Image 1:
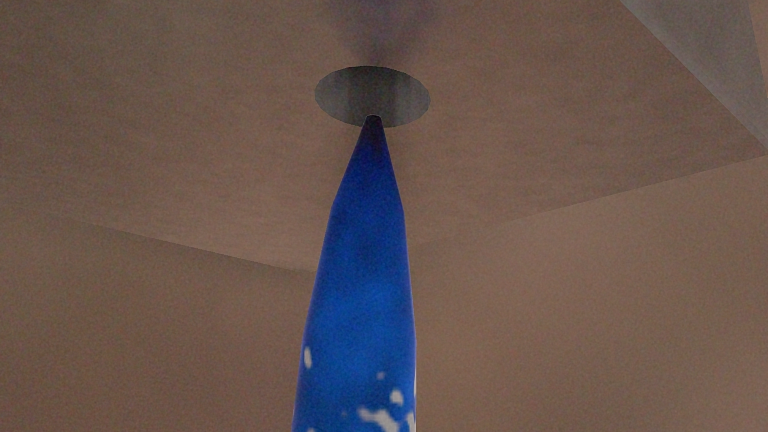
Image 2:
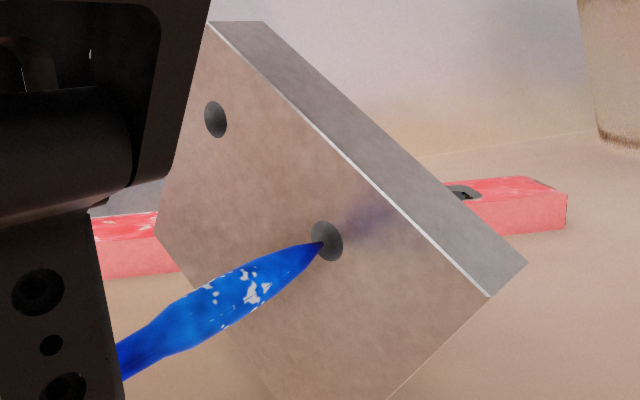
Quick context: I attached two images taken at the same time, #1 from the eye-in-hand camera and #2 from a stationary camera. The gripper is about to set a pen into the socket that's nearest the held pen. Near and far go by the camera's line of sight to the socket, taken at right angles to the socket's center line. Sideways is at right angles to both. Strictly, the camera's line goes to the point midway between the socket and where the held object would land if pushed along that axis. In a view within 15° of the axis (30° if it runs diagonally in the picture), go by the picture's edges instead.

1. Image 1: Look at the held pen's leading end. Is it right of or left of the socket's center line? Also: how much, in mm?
0 mm
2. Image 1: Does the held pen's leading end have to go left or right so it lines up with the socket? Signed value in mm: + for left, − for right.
0
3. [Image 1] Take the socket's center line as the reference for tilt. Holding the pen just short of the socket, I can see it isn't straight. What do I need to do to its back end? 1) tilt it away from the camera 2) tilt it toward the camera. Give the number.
2
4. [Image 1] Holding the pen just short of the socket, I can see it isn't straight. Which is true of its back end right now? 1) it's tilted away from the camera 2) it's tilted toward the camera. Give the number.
1
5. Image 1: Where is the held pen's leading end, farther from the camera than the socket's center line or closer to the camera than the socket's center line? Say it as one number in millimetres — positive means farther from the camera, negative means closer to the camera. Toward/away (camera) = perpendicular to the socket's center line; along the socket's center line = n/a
0
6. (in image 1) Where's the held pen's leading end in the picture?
(373, 117)
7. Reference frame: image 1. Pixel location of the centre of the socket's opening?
(372, 100)
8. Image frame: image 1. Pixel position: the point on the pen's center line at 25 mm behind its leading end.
(356, 371)
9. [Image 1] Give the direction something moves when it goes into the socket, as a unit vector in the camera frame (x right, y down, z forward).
[0.05, -0.94, 0.33]
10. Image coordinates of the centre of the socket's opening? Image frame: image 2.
(326, 241)
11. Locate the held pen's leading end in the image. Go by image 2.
(322, 243)
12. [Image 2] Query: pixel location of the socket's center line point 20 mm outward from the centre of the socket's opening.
(273, 266)
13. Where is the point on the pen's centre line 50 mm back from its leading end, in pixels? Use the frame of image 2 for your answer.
(163, 335)
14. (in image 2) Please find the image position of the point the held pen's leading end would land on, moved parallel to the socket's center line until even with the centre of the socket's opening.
(327, 241)
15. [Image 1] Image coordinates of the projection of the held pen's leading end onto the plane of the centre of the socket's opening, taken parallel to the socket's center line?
(374, 100)
